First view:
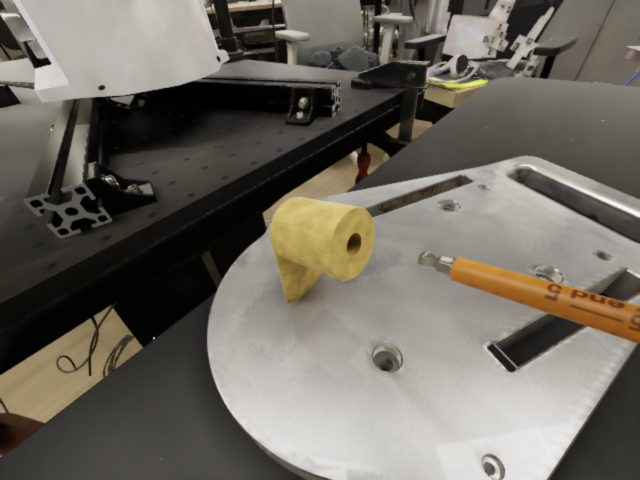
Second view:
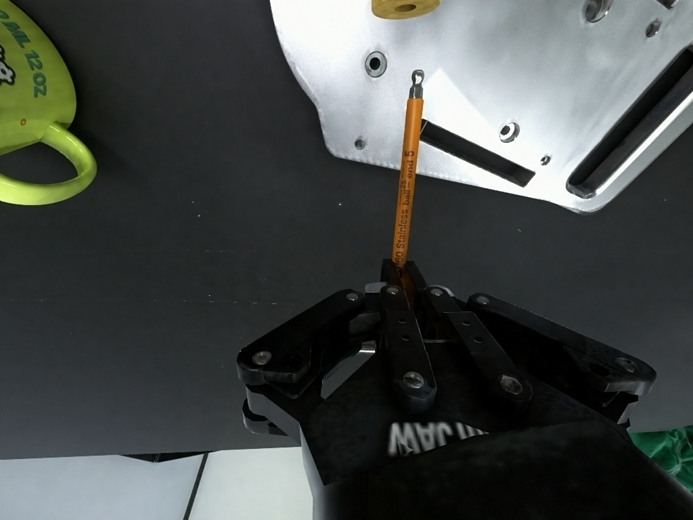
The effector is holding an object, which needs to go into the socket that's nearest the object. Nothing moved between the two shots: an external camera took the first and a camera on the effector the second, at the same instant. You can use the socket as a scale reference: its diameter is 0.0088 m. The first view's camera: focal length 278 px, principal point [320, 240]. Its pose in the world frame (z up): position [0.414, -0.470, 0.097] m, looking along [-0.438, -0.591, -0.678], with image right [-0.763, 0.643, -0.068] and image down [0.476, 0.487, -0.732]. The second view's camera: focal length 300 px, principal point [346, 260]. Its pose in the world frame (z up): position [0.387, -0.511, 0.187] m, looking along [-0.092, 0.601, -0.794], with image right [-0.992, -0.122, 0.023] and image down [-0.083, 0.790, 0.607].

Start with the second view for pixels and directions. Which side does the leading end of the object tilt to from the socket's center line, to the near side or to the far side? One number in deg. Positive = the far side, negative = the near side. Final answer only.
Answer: 3
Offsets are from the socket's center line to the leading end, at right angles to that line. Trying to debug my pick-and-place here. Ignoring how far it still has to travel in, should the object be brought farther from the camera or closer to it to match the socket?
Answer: Closer
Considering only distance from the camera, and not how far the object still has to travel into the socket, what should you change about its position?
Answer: Move it closer to the camera
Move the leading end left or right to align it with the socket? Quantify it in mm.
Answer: 6.4 mm left
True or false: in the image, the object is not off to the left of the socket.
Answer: True
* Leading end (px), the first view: [420, 258]
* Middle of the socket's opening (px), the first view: [354, 244]
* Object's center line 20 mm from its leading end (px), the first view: [484, 277]
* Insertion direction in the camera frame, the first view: [-0.72, -0.21, 0.66]
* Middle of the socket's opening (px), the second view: [405, 8]
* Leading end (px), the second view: [418, 70]
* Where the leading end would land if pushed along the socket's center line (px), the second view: [420, 11]
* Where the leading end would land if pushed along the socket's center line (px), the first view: [367, 244]
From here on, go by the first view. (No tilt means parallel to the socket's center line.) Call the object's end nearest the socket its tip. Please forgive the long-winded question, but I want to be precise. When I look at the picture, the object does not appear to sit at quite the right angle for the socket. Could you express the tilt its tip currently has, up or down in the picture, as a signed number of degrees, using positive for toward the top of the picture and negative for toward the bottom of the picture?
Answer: +2°
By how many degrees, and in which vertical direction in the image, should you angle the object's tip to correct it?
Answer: 2° down
